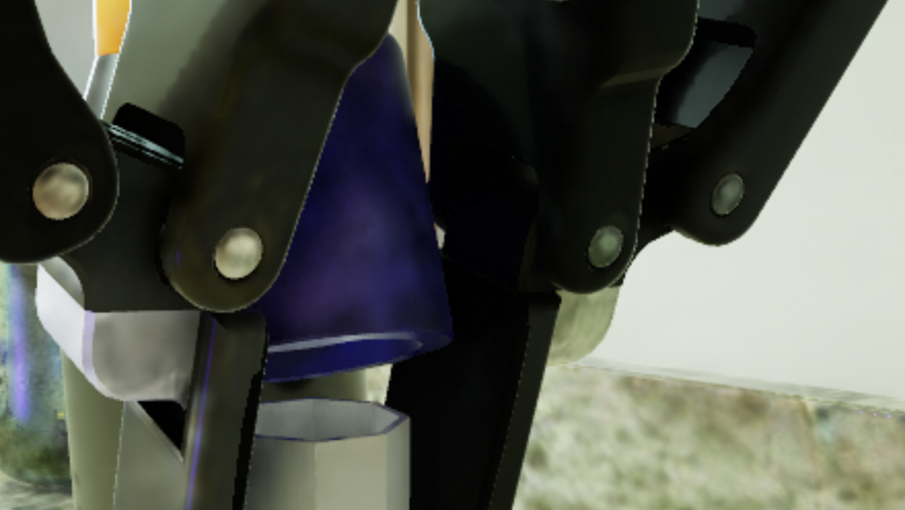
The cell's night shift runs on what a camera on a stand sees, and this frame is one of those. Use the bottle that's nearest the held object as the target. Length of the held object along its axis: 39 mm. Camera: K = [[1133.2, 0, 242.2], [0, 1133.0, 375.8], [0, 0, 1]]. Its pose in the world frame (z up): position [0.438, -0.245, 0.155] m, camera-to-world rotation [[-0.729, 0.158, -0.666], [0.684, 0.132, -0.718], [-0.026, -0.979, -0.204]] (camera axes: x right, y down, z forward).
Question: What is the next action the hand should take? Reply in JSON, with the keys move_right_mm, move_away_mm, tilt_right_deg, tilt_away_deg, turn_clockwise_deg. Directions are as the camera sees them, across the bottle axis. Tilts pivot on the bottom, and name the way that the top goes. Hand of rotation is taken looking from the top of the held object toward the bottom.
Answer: {"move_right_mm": 0.1, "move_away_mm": 0.5, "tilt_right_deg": 7, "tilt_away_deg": -19, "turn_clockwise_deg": 0}

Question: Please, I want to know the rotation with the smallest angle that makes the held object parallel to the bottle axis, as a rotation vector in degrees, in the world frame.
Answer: [-18, 9, 0]

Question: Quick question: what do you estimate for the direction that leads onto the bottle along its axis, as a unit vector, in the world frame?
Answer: [0.00, 0.00, -1.00]

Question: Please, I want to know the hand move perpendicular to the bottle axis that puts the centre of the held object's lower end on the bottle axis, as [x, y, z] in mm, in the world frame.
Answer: [-0.4, -0.3, 0.0]

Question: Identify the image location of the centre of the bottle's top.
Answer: [314, 417]

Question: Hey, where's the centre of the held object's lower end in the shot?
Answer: [312, 361]

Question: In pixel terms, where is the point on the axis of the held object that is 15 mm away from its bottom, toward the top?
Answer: [296, 244]

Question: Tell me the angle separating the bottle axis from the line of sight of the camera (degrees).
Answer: 76°

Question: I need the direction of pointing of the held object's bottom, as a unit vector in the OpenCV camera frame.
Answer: [0.13, 0.98, -0.13]

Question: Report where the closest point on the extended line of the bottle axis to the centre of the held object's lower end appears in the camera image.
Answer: [313, 360]

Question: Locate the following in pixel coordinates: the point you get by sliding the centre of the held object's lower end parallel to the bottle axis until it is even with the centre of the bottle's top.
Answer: [313, 418]
